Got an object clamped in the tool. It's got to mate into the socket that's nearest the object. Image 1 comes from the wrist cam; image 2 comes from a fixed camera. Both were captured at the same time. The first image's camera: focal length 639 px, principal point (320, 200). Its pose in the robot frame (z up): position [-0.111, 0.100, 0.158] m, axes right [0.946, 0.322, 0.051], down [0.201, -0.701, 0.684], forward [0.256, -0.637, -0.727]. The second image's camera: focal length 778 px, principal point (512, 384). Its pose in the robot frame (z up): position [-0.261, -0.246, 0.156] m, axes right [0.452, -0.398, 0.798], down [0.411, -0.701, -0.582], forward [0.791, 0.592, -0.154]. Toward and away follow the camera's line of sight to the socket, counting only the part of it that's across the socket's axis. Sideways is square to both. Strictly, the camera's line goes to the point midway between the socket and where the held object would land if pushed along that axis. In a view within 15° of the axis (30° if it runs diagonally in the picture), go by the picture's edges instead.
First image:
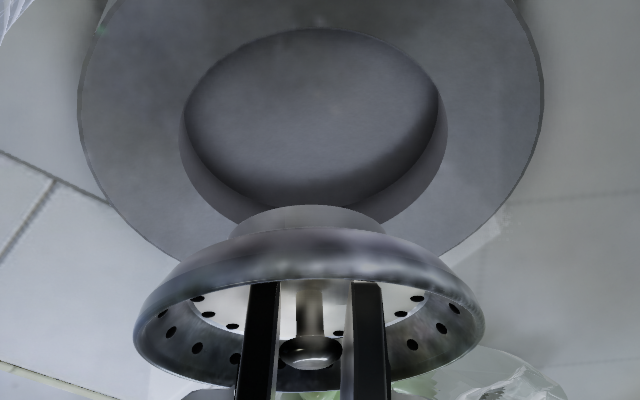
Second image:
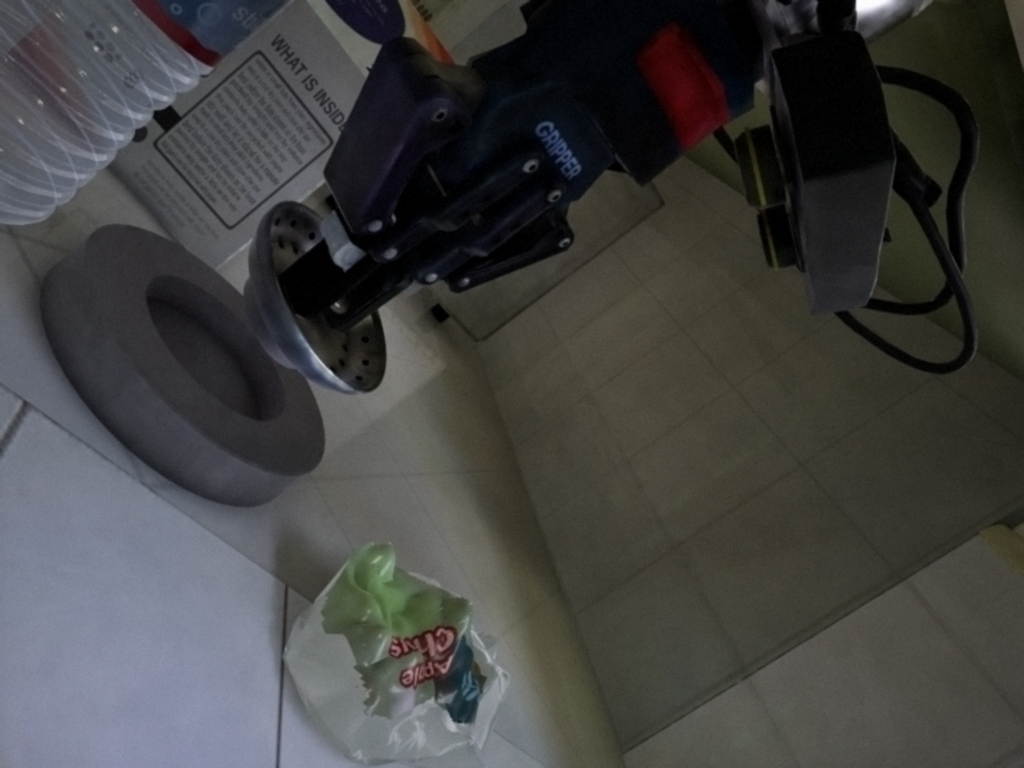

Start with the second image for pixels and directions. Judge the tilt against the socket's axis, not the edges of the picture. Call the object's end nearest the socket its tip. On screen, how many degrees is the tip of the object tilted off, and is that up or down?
12.6°, up
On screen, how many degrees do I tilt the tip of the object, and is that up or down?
12.6°, down
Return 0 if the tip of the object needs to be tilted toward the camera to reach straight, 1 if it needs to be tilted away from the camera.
0
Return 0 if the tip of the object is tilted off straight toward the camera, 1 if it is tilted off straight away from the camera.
1
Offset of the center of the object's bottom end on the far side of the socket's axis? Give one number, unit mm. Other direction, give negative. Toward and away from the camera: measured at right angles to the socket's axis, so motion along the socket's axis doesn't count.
-7
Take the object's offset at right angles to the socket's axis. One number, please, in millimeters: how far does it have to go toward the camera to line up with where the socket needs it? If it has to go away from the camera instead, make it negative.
-7 mm
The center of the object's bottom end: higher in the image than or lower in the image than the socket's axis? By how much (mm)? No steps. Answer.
lower, 5 mm
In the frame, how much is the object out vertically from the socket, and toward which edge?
5 mm, toward the bottom edge
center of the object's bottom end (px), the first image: (307, 244)
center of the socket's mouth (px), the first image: (314, 149)
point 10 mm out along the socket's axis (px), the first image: (315, 173)
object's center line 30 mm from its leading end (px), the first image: (311, 362)
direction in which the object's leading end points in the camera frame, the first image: [-0.04, -0.85, 0.52]
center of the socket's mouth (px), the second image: (220, 347)
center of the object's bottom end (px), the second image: (276, 321)
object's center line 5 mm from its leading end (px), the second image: (286, 316)
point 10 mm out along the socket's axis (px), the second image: (239, 333)
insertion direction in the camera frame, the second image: [-0.80, 0.58, 0.15]
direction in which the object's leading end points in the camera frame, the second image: [-0.91, 0.35, 0.24]
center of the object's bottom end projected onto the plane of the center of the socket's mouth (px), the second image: (224, 362)
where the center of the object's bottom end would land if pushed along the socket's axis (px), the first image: (303, 172)
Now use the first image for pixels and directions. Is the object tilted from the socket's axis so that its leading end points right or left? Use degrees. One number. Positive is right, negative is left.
1.2
